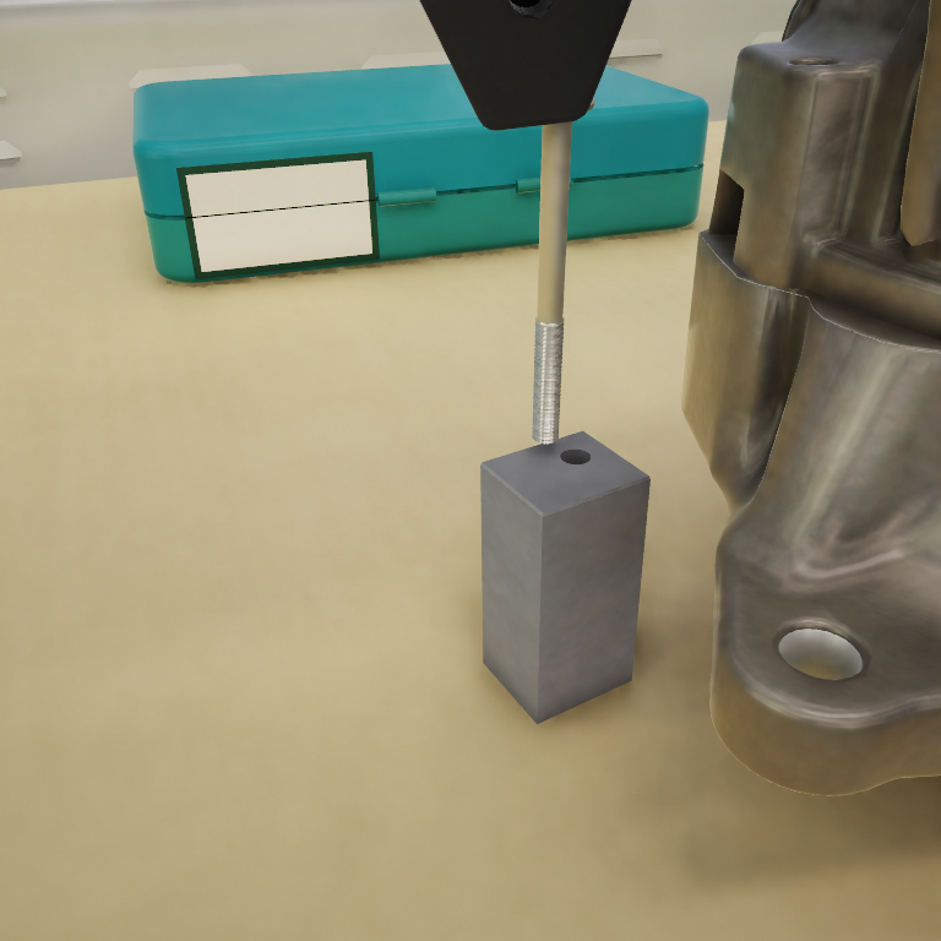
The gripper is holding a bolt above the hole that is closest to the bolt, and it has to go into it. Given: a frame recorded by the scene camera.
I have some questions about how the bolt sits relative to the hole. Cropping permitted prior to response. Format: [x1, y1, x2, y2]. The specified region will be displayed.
[400, 230, 670, 500]
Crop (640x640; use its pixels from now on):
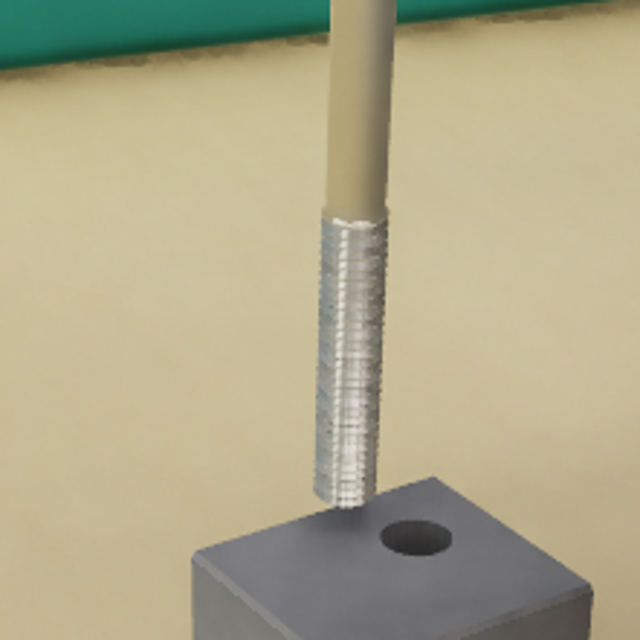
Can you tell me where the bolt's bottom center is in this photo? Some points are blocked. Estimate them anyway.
(344, 496)
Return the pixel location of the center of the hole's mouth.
(416, 537)
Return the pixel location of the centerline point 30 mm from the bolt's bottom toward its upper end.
(358, 134)
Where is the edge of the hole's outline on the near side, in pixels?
(416, 556)
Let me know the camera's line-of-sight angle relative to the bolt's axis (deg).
55 degrees
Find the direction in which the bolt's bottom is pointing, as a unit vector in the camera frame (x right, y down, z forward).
[0.02, 0.80, 0.60]
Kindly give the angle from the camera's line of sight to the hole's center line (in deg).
60 degrees
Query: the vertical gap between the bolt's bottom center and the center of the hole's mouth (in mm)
2.2 mm
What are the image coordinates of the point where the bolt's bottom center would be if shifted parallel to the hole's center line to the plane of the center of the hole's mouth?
(343, 521)
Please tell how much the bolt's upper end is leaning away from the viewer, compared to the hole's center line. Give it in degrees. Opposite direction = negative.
-6
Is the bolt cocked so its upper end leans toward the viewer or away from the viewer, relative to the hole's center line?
toward
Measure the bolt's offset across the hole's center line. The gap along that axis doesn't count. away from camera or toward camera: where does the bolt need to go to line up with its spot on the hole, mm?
toward camera, 2.0 mm
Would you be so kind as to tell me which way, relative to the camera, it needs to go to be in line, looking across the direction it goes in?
Toward the camera
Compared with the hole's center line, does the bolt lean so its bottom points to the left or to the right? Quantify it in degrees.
left, 1 degree
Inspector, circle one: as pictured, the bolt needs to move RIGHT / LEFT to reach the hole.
Right
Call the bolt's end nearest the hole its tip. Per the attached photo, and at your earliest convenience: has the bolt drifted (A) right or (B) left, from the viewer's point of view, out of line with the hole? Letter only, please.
B
